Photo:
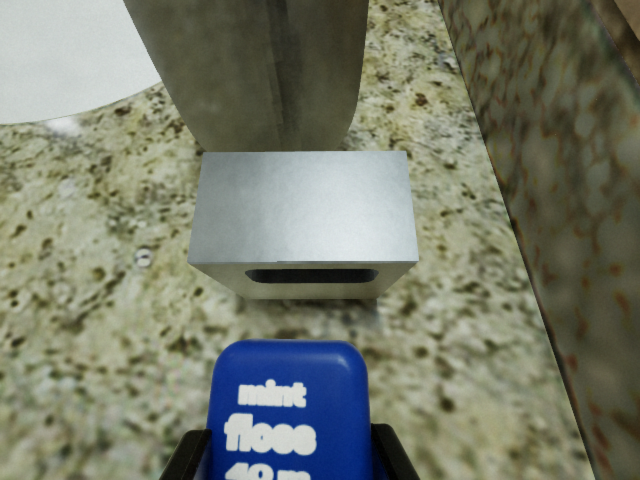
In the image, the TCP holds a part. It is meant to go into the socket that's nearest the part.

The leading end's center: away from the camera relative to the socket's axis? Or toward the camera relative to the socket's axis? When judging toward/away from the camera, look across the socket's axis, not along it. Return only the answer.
Toward
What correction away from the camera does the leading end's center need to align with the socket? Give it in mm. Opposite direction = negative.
17.8
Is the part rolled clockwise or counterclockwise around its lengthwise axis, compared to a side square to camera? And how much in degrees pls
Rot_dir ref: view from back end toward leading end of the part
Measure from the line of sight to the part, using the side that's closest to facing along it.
10 degrees counterclockwise
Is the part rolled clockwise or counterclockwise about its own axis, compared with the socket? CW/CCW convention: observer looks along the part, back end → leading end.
Counterclockwise
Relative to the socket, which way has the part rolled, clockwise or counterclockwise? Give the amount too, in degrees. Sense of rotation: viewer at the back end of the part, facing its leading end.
5 degrees counterclockwise
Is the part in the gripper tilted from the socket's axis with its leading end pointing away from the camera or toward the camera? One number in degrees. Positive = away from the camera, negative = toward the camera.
-4
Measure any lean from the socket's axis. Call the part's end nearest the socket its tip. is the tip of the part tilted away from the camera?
no
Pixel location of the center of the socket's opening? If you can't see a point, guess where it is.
x=312, y=276
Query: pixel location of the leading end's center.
x=293, y=340
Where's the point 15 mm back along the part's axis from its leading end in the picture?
x=291, y=406
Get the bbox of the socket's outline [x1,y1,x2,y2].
[244, 268, 378, 283]
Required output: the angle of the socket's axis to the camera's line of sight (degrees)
77
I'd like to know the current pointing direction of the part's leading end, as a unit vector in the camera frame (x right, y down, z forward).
[0.01, -0.97, 0.26]
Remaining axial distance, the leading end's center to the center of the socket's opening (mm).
20.2 mm
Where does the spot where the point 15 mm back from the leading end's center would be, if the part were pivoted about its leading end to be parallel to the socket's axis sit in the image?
x=291, y=407
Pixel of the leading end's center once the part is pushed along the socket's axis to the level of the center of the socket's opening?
x=295, y=262
